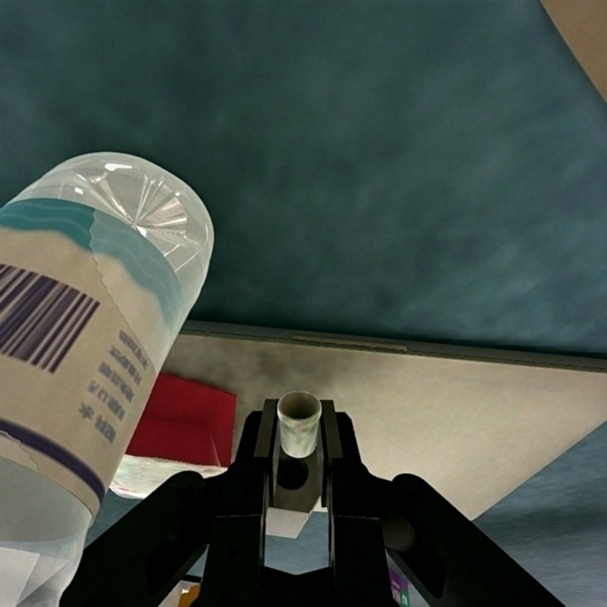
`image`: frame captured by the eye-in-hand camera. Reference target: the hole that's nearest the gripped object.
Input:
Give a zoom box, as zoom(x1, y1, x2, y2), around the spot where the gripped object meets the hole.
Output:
zoom(210, 360, 360, 510)
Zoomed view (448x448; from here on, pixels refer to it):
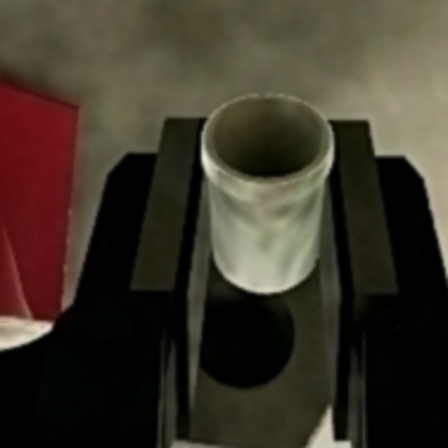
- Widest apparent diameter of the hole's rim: 112 px
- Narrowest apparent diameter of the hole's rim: 106 px
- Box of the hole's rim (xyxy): [187, 277, 295, 388]
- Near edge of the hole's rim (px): (222, 383)
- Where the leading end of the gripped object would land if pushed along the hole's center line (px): (239, 330)
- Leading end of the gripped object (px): (265, 255)
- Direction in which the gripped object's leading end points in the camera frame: [-0.02, 0.89, 0.45]
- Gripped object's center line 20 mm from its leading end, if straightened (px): (291, 183)
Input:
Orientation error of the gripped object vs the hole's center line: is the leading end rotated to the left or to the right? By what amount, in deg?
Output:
Right, 12.9°
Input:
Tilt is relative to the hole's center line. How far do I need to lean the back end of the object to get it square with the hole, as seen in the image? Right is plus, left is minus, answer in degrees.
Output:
12.9°
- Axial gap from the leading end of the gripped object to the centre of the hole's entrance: 25.2 mm
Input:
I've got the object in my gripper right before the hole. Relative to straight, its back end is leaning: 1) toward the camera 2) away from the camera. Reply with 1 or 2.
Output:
2
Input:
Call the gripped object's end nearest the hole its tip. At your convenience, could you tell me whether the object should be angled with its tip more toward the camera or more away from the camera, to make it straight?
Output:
Away
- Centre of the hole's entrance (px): (241, 330)
